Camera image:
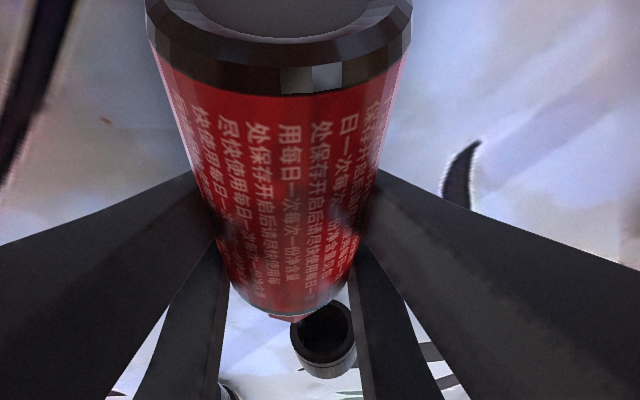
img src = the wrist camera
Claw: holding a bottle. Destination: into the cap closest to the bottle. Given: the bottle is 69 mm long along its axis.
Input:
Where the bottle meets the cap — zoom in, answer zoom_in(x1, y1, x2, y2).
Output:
zoom_in(150, 110, 440, 400)
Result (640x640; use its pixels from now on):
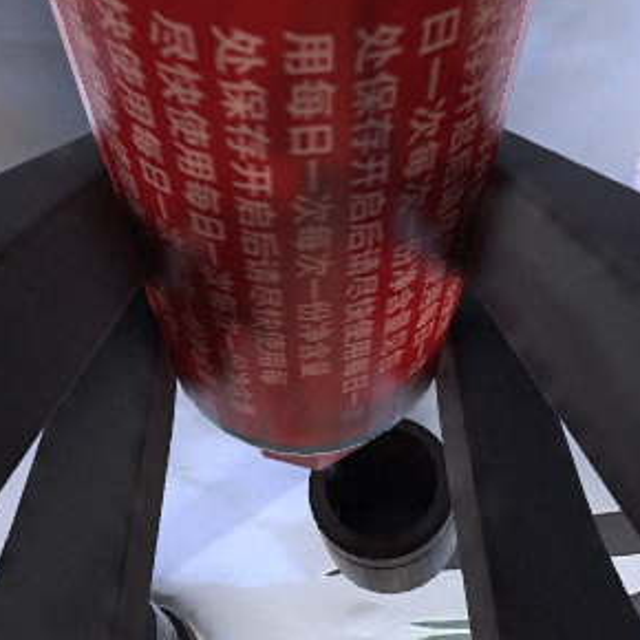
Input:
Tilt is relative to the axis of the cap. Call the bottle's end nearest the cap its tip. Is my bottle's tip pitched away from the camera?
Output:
Yes.
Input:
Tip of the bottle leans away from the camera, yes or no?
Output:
Yes
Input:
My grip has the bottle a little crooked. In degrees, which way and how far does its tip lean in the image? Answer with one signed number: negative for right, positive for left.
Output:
7°
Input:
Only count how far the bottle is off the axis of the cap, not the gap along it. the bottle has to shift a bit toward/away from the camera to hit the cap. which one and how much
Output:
away, 0.8 mm
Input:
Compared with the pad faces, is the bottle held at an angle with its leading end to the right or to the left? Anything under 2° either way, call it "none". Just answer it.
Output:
none
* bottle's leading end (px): (310, 400)
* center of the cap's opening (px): (380, 479)
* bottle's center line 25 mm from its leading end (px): (307, 277)
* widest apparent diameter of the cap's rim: 115 px
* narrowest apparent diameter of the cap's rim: 109 px
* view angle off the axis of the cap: 24°
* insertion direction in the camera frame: [0.11, 0.67, 0.74]
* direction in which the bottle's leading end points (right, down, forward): [-0.05, 0.60, 0.80]
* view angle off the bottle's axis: 23°
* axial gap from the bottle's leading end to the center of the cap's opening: 26.1 mm
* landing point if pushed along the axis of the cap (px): (342, 498)
